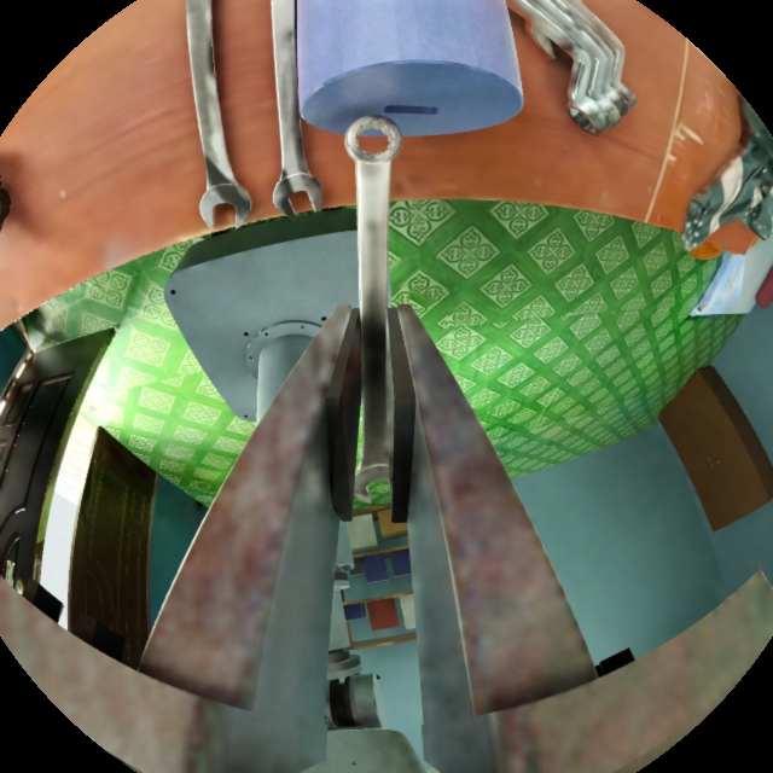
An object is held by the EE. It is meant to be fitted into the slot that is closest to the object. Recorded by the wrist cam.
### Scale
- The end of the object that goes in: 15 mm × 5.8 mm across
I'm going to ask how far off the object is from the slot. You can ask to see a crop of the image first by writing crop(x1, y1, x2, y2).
crop(220, 10, 510, 300)
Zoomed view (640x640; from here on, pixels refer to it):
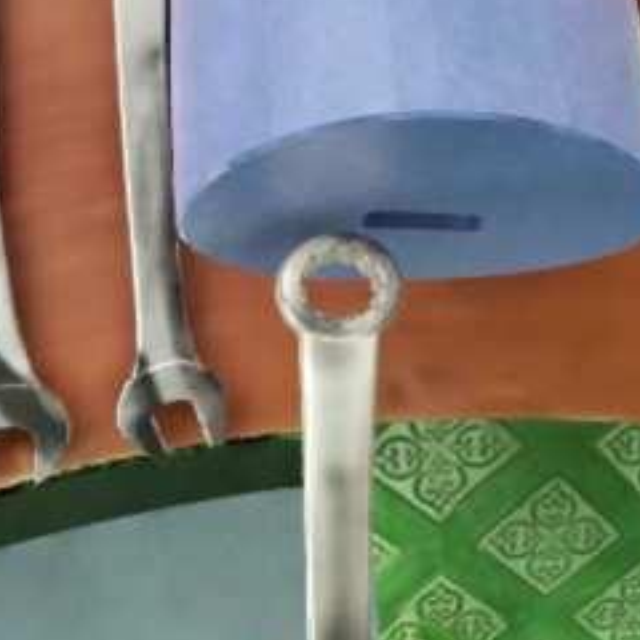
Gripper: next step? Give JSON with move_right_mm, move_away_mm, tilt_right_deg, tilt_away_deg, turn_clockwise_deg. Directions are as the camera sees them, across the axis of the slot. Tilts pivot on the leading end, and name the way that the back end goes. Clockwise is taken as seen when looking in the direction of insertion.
{"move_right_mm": 10.5, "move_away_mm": 4.2, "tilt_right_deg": 4, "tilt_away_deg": 1, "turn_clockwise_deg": 1}
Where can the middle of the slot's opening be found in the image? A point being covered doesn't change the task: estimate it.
(424, 221)
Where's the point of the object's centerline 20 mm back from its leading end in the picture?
(339, 383)
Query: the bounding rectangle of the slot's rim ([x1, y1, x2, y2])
[358, 210, 492, 232]
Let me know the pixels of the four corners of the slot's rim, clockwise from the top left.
(367, 210), (492, 217), (475, 232), (358, 228)
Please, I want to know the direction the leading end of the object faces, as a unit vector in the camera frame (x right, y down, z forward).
[0.00, -0.88, -0.47]
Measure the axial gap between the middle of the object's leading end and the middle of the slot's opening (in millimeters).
3.0
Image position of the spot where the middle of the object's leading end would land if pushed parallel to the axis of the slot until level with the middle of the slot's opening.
(337, 215)
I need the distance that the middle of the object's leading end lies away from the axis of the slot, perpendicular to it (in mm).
11.3
